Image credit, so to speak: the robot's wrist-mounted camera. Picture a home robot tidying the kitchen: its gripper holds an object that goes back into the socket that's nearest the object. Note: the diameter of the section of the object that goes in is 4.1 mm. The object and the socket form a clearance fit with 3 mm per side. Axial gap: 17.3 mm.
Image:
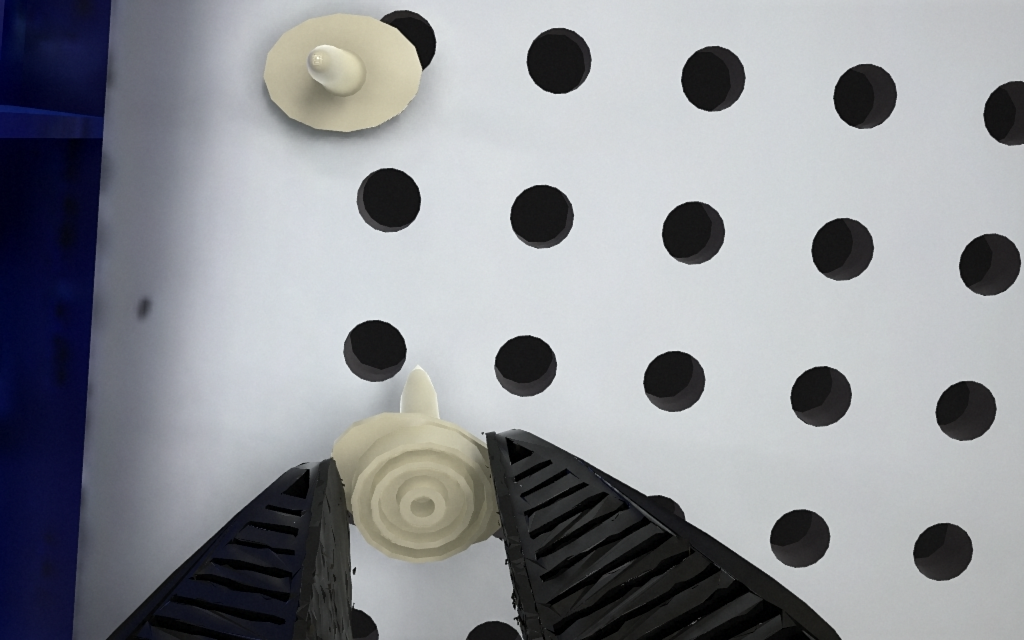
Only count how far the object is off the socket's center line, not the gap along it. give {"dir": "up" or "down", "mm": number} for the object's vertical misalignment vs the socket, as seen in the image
{"dir": "up", "mm": 1.0}
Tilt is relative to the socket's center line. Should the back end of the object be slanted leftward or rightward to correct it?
It should be slanted leftward.
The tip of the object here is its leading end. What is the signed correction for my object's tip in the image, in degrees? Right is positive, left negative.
3.1°
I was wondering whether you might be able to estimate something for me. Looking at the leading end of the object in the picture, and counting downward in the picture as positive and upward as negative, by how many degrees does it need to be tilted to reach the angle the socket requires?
+15.4°
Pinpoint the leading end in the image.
(417, 364)
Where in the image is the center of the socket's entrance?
(375, 351)
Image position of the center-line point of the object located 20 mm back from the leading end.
(420, 430)
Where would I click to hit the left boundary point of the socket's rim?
(343, 351)
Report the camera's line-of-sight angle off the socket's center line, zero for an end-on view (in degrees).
11.0
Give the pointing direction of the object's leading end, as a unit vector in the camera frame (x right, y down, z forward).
[-0.09, -0.40, 0.91]
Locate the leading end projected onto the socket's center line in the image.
(365, 371)
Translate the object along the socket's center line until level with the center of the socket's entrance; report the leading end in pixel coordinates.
(422, 344)
